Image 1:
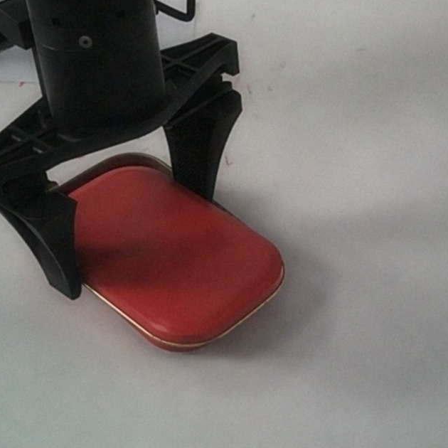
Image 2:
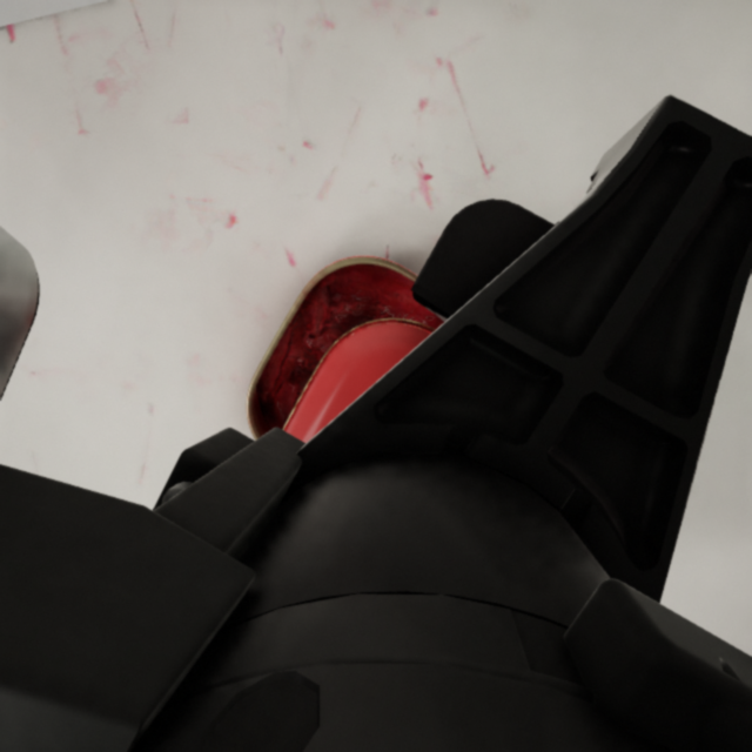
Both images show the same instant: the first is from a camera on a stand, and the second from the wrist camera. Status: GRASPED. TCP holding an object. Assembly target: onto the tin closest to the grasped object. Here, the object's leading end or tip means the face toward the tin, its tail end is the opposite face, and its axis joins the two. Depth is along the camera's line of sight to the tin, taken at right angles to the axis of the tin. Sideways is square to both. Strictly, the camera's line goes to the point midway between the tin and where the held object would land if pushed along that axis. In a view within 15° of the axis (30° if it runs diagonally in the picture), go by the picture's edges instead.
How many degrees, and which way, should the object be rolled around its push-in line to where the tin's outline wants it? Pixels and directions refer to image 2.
2° clockwise.

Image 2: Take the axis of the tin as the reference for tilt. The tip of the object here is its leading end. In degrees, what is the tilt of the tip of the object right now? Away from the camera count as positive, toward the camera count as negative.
+5°

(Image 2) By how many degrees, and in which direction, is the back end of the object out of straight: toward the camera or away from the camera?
5°, toward the camera

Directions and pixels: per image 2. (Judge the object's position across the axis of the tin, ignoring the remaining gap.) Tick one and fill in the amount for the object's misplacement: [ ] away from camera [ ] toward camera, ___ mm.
Away from camera, 22.3 mm

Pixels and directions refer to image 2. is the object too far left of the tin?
no

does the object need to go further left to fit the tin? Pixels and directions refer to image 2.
yes
